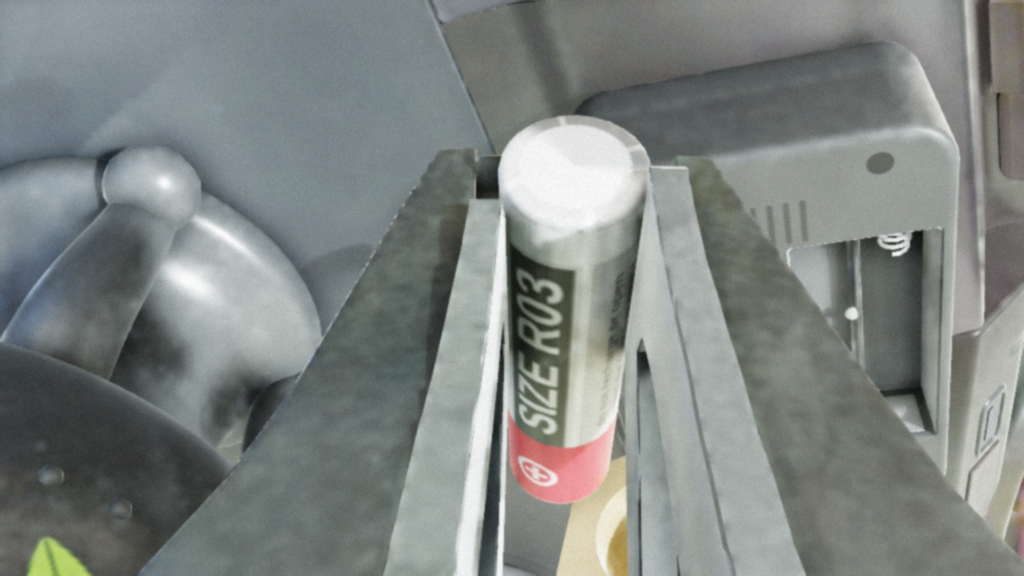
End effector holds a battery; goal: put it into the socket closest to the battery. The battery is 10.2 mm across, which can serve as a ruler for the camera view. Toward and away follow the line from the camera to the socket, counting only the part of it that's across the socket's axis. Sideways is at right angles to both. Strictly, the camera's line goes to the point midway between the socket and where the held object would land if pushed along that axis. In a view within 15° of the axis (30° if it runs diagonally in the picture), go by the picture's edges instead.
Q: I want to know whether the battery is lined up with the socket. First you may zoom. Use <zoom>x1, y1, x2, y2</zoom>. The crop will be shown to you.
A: <zoom>290, 36, 830, 576</zoom>
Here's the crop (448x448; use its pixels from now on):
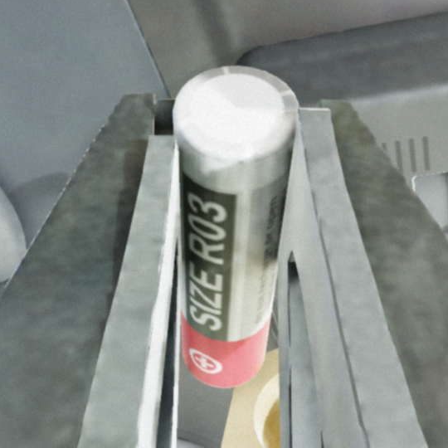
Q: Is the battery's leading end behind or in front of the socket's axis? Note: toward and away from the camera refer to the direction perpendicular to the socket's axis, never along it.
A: Behind
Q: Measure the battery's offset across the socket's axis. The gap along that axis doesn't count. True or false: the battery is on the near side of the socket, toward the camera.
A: False
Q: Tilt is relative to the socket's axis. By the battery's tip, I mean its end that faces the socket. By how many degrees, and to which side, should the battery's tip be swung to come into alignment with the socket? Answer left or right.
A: 14 degrees, right
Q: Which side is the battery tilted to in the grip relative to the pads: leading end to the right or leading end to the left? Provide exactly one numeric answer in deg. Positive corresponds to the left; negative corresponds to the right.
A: 0
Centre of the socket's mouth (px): (306, 414)
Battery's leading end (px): (223, 355)
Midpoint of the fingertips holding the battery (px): (231, 140)
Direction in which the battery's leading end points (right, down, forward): [0.02, 0.59, 0.81]
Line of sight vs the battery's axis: 26°
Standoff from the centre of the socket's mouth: 8.7 mm
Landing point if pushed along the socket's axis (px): (239, 382)
